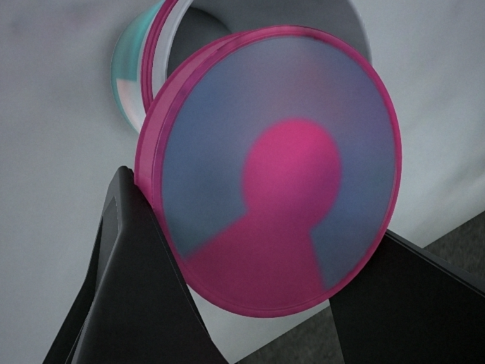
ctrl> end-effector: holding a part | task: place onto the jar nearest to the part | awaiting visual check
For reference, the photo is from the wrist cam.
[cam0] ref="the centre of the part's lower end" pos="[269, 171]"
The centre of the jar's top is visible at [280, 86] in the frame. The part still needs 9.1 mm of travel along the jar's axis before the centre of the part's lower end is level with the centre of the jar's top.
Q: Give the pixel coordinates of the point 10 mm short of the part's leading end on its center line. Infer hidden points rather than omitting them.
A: [289, 177]
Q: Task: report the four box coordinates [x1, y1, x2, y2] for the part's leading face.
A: [134, 29, 371, 300]
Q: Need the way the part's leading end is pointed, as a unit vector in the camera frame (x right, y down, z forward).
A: [-0.45, -0.16, 0.88]
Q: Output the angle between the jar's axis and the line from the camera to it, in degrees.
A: 30 degrees
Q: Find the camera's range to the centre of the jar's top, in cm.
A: 12.3 cm
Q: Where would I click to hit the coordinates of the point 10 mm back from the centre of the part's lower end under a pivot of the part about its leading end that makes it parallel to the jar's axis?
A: [288, 180]
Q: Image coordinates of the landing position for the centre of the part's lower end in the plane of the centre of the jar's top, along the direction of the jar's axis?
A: [254, 165]
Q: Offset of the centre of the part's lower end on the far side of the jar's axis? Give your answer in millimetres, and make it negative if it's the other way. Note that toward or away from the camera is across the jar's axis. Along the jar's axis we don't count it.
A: -1.9
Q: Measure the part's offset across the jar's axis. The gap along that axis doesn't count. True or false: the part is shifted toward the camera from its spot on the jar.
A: True
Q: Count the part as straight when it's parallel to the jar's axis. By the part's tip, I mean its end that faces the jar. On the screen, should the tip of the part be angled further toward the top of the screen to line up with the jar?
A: Yes
